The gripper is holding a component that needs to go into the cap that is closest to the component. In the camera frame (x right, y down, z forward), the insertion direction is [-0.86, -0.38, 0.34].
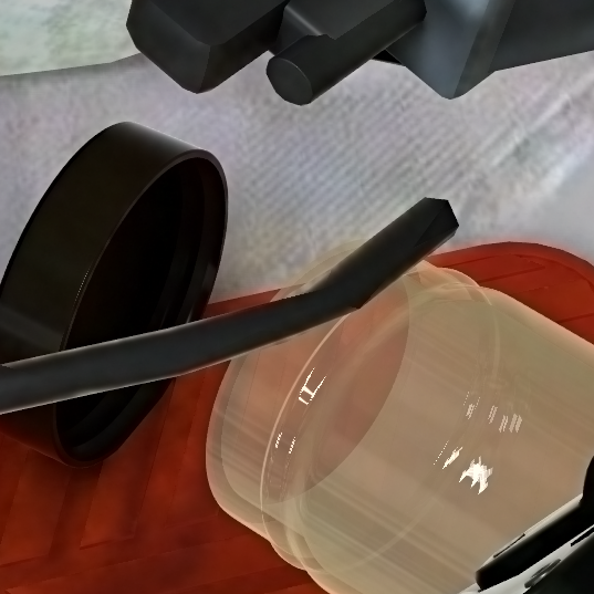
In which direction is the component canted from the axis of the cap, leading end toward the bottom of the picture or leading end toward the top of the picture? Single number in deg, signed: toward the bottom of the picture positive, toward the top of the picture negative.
-7

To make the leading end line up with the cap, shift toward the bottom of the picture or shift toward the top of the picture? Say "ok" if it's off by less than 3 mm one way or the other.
ok

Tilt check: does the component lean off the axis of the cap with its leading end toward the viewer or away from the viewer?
Away

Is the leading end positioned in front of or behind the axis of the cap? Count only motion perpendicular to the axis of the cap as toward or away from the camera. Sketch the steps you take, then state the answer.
Leading end at (316, 381), cap at (142, 310)
Gap along the axis ≈ 30.3 mm
Pushed straight in, it lands at (131, 300)
Its miss has a component of 14.0 px toward the viewer
Scale that way ≈ 2.5 px/mm
Offset = 14.0 / 2.5 = 5.6 mm
So: In front
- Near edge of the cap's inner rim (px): (86, 285)
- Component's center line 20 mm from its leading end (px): (422, 446)
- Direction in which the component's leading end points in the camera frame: [-0.72, -0.44, 0.54]
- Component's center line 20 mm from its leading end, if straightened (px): (441, 436)
